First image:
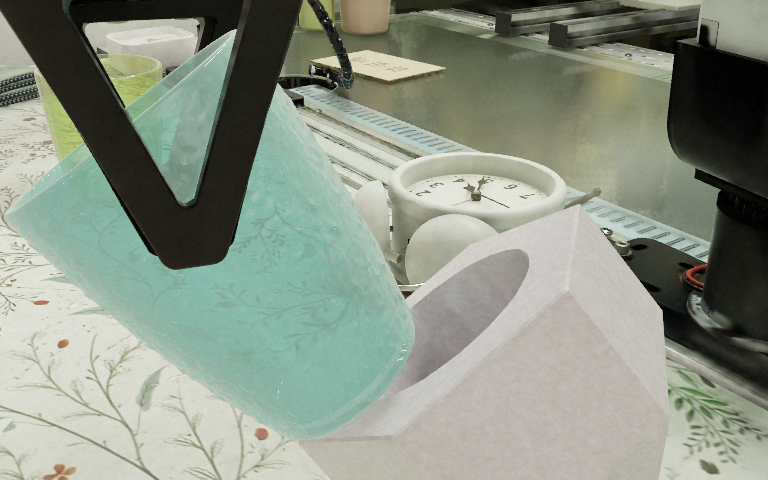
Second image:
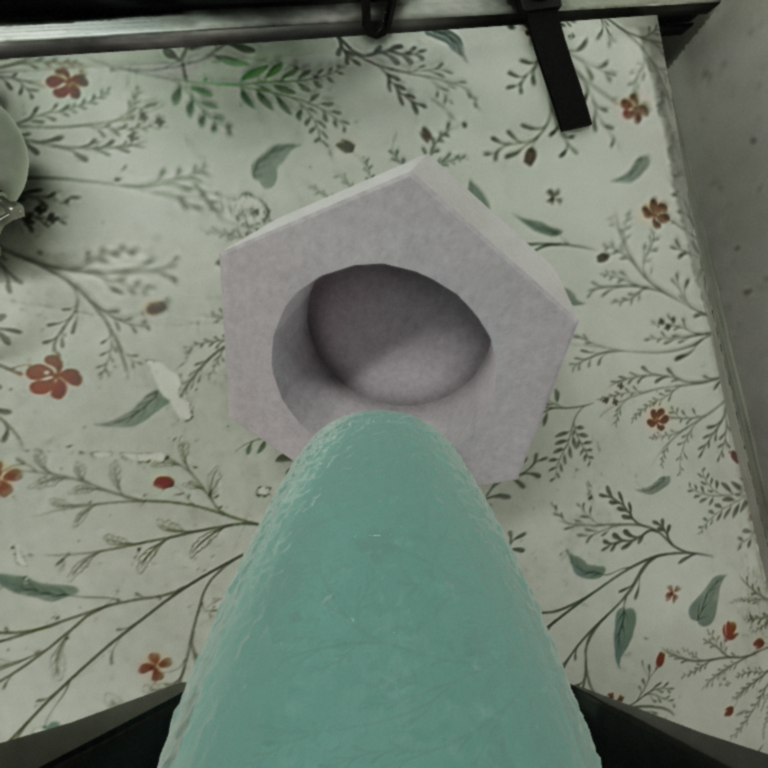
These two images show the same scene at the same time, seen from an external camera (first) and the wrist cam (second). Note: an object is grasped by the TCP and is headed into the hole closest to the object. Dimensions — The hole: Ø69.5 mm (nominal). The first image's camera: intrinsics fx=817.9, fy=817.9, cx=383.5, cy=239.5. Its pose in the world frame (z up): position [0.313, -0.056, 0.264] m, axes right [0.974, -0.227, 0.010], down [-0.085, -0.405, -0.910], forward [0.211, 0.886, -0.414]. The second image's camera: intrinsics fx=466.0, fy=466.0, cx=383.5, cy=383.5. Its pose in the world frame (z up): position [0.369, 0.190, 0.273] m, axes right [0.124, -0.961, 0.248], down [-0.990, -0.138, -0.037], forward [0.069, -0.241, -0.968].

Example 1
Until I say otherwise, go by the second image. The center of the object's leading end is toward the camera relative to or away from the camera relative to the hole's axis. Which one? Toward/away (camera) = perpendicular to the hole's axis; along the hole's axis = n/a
away
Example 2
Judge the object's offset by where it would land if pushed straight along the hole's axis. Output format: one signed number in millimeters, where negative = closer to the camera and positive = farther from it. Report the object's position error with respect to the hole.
31.4
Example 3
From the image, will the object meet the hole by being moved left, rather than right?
Yes
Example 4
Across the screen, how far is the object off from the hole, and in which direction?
8.5 mm to the right
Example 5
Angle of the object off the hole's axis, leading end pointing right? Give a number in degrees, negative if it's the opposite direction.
-10
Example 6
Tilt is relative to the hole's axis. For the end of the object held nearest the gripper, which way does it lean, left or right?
right
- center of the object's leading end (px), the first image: (346, 374)
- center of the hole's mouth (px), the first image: (439, 321)
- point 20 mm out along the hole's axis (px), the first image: (399, 273)
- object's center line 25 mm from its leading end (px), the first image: (296, 317)
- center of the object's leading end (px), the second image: (378, 473)
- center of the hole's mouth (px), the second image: (380, 376)
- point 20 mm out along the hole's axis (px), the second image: (367, 412)
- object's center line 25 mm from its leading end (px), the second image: (378, 534)
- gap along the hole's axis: 7.6 mm
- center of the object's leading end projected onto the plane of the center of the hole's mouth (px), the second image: (382, 458)
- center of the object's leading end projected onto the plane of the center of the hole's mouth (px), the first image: (362, 392)
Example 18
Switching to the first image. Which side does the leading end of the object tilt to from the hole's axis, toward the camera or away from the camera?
away
